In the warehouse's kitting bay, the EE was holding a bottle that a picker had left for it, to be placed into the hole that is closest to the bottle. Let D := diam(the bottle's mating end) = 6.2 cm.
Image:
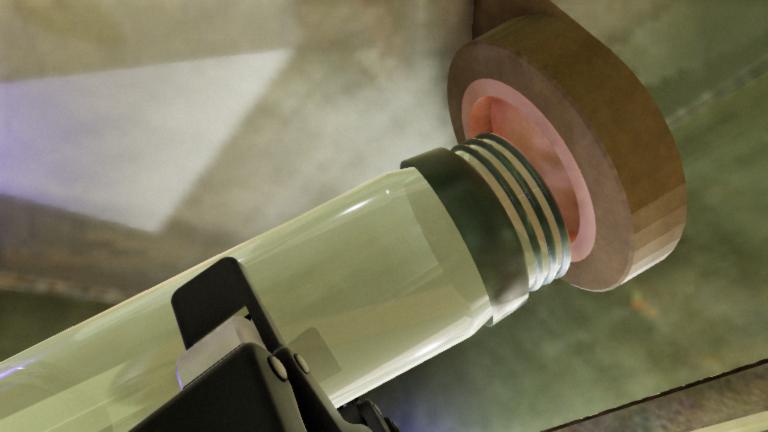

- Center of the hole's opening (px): x=516, y=174
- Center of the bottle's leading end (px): x=514, y=205
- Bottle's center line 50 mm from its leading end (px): x=400, y=263
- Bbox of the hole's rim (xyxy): [469, 96, 579, 247]
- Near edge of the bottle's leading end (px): x=551, y=188
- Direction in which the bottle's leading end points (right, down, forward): [0.89, -0.45, 0.07]
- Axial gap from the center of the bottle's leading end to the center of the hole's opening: 6 mm
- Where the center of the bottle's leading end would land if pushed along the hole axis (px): x=527, y=197
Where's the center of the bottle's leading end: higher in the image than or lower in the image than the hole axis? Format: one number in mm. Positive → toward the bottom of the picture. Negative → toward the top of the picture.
10
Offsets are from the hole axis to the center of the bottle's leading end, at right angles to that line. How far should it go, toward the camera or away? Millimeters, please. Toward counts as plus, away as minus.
+3 mm
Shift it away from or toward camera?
Toward
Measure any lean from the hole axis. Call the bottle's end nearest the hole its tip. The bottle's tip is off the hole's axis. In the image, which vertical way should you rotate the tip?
Up
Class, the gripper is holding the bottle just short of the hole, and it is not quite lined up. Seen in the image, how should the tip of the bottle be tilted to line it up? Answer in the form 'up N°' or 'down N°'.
up 3°
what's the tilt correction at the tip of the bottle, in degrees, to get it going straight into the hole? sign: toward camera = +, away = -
+2°
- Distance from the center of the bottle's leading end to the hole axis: 10 mm
